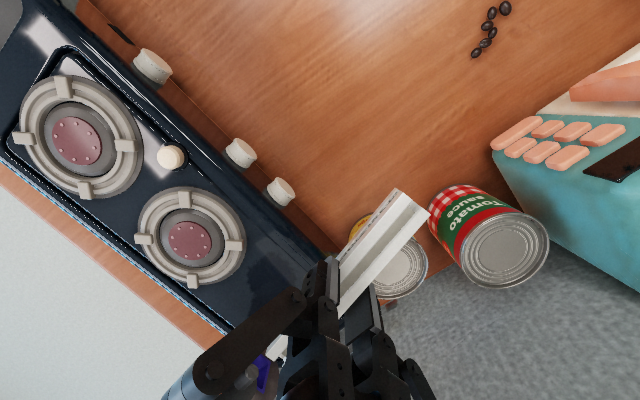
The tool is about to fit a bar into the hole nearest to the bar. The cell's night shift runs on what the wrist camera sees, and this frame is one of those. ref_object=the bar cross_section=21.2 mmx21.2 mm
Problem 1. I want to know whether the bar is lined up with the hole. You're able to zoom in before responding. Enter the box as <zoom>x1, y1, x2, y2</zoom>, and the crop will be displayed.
<zoom>190, 290, 300, 400</zoom>
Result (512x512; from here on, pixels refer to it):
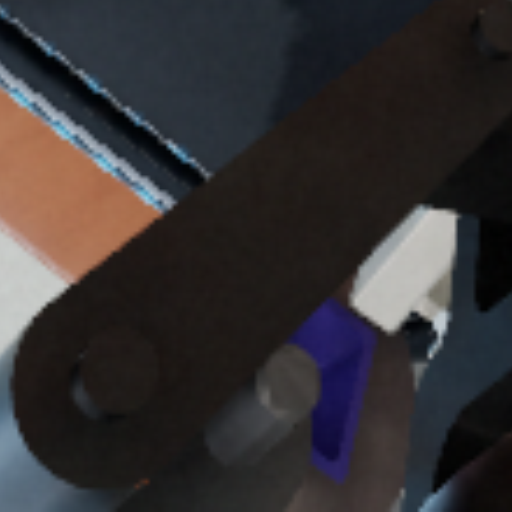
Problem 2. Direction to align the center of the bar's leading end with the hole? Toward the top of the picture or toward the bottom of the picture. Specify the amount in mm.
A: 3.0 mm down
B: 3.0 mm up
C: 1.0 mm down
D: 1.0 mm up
B
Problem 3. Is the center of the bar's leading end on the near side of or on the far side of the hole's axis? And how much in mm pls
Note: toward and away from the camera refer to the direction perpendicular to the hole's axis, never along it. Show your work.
Leading end at (424, 291), hole at (300, 358)
Gap along the axis ≈ 32.1 mm
Pushed straight in, it lands at (276, 401)
Its miss has a component of 41.5 px to the near side
Scale that way ≈ 4.92 px/mm
Offset = 41.5 / 4.92 = 8.4 mm
So: near side, 8.4 mm
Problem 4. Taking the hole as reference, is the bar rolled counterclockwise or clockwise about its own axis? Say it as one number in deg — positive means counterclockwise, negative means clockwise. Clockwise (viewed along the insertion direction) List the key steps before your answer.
Across its leading end, its midline runs from (365, 250) to (482, 332)
Matched to the hole, that would run from (364, 256) to (483, 326)
So it's rolled about 6° clockwise
So: -6
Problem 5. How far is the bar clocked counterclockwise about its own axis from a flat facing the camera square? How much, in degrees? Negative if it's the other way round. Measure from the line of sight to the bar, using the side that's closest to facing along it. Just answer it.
19
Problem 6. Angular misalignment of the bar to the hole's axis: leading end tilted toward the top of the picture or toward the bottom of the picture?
down
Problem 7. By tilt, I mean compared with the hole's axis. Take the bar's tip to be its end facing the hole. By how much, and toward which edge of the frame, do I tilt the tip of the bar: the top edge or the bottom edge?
11° toward the top edge
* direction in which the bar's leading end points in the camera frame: [-0.61, 0.77, 0.17]
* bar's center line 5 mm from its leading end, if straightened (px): (448, 273)
